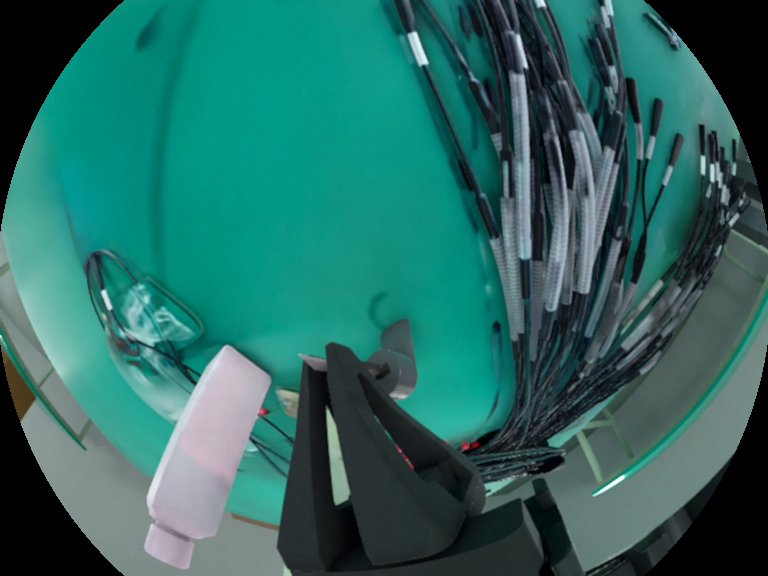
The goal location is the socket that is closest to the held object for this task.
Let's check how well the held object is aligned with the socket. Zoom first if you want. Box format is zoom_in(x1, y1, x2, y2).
zoom_in(320, 300, 420, 400)
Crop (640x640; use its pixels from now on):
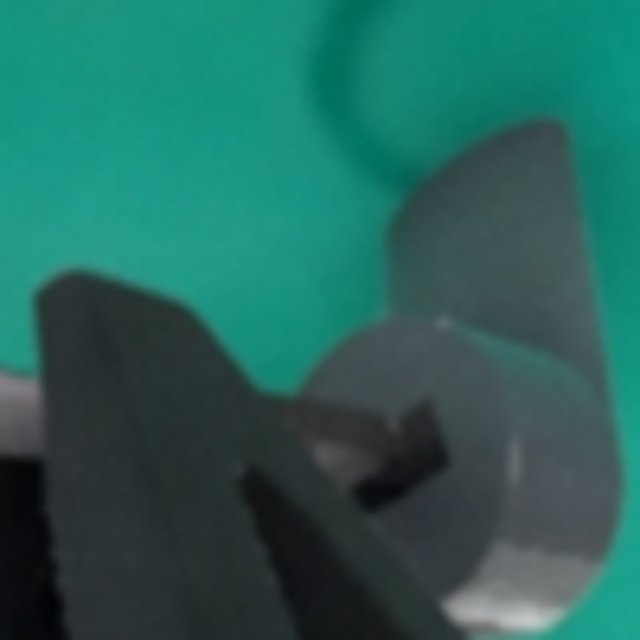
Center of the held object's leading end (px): (349, 462)
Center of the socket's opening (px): (383, 467)
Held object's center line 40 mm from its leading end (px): (71, 421)
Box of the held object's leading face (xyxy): [290, 412, 411, 510]
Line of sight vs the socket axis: 41 degrees
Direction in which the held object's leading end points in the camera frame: [0.41, 0.33, 0.85]
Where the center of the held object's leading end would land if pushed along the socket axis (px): (379, 469)
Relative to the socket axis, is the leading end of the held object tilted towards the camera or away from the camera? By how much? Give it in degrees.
Away, 16 degrees
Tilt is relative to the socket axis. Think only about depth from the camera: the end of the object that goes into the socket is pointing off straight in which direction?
Away from the camera
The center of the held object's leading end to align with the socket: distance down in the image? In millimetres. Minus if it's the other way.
0
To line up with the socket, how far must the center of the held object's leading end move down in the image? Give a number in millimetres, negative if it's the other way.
0
